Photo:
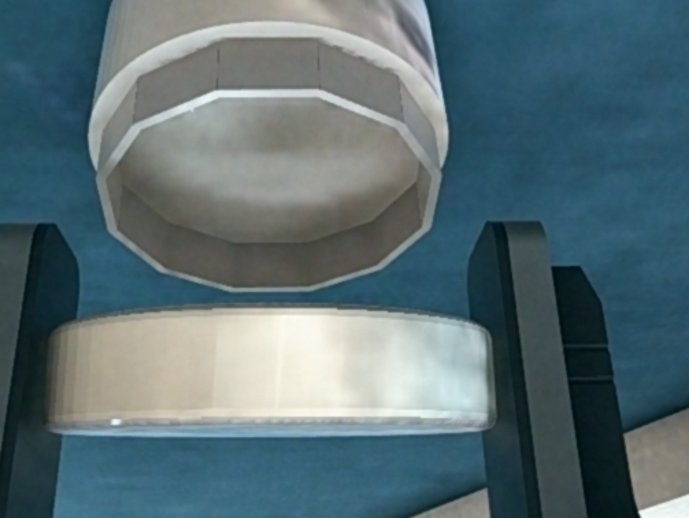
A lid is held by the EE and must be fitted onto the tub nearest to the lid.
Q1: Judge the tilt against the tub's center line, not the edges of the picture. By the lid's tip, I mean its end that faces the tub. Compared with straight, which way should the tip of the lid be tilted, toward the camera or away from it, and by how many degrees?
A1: Away from the camera, 21°
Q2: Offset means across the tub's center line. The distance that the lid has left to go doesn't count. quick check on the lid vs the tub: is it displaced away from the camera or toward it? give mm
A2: toward the camera, 0.8 mm
